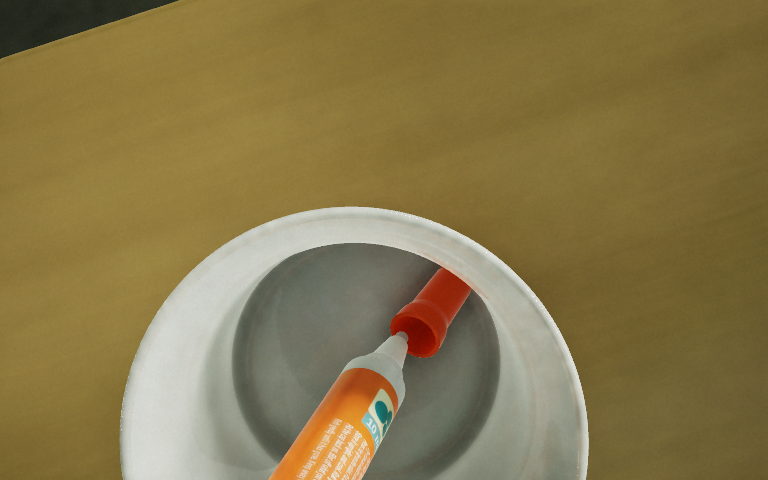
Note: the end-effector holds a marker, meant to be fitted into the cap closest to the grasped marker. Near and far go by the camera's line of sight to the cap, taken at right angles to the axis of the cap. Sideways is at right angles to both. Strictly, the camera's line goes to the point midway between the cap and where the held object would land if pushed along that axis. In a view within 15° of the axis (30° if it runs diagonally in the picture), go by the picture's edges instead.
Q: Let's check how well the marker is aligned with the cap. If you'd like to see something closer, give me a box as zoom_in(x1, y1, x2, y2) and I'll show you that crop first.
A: zoom_in(330, 270, 470, 410)
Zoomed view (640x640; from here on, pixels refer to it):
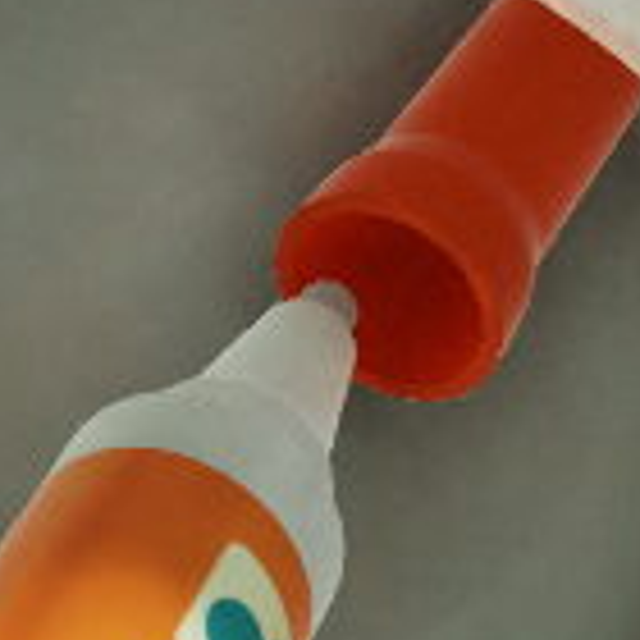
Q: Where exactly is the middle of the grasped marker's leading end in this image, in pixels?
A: (332, 301)
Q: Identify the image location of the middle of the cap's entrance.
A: (386, 299)
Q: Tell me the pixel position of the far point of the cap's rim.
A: (343, 357)
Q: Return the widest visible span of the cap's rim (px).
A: 212
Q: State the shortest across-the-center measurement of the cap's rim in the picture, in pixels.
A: 145
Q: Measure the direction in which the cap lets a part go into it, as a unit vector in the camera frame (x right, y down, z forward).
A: [0.46, -0.49, 0.74]
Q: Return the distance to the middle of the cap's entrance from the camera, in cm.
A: 20.7 cm
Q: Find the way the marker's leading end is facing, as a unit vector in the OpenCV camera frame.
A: [0.32, -0.38, 0.87]
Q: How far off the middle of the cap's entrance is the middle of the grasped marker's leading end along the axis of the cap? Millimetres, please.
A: 1 mm
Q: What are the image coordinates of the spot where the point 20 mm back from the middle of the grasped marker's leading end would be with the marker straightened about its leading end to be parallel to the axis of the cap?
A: (176, 509)
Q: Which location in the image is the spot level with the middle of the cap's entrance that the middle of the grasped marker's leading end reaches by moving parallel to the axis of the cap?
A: (341, 289)
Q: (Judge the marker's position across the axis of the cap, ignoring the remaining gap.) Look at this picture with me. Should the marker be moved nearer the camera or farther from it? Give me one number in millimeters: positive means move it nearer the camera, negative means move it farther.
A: +2 mm
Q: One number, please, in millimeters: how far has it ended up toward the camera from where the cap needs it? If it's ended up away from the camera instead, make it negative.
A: -2 mm
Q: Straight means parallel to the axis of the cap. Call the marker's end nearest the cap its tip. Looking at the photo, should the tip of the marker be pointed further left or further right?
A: It should be pointed further right.
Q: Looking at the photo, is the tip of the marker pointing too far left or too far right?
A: It's pointing too far left.
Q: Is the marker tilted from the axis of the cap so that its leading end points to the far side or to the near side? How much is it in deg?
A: 12° to the far side
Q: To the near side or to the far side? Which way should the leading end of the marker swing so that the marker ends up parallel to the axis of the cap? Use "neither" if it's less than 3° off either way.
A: near side
